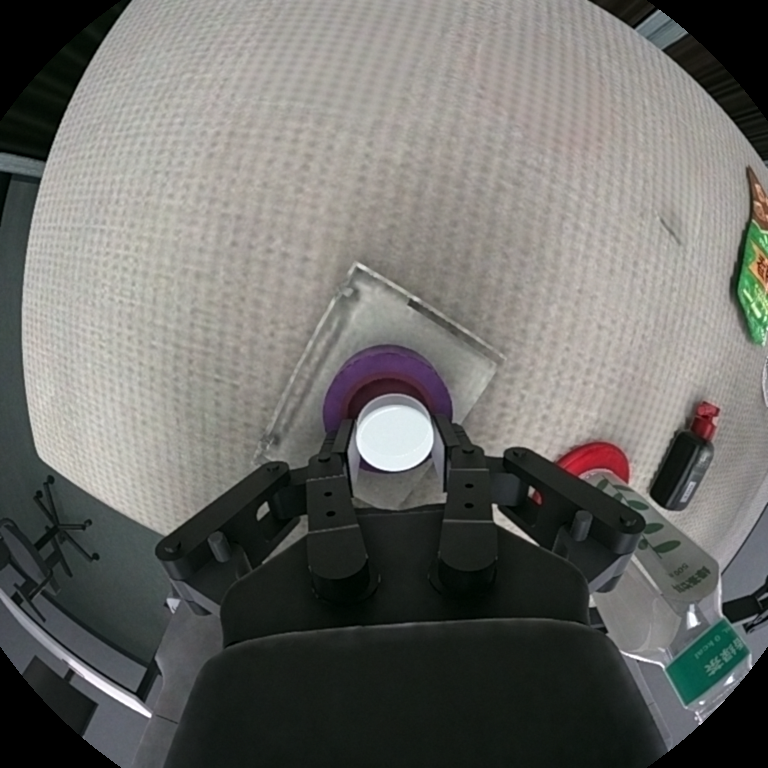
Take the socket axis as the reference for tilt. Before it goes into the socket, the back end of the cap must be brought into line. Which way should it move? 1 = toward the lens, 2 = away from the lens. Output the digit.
1

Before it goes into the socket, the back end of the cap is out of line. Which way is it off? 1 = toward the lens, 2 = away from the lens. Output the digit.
2

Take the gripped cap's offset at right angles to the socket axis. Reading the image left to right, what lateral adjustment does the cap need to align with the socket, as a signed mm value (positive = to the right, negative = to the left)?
-2.8 mm

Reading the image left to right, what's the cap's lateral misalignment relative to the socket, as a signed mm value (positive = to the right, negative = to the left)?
+2.8 mm

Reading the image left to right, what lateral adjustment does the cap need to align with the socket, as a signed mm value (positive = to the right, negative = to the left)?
-2.8 mm

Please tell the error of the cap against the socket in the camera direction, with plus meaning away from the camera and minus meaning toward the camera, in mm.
+3.4 mm

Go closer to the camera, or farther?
Closer.
